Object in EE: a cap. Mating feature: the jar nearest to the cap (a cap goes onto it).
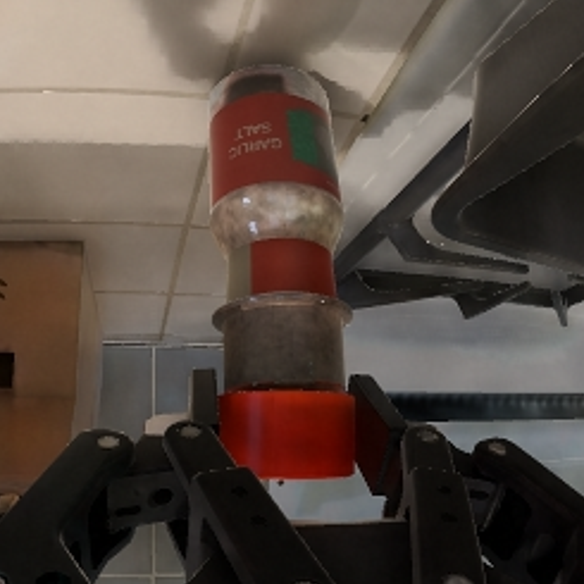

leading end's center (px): (284, 397)
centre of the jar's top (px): (285, 392)
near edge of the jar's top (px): (285, 380)
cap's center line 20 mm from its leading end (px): (283, 464)
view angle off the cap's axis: 85°
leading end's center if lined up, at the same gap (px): (285, 398)
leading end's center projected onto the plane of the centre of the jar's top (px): (284, 391)
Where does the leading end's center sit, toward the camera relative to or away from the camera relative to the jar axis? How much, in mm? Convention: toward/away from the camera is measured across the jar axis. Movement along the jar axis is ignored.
Unclear from this view: probably between 11 mm toward and 7 mm away. A closer look or another angle would help.
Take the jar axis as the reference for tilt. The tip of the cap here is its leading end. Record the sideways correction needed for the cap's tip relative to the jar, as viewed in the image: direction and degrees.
Left, 2°
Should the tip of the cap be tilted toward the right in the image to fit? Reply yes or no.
no
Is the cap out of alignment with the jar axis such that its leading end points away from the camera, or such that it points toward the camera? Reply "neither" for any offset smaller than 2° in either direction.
toward
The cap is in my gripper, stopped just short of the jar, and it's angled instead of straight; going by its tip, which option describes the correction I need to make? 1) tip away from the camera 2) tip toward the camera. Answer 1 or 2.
1
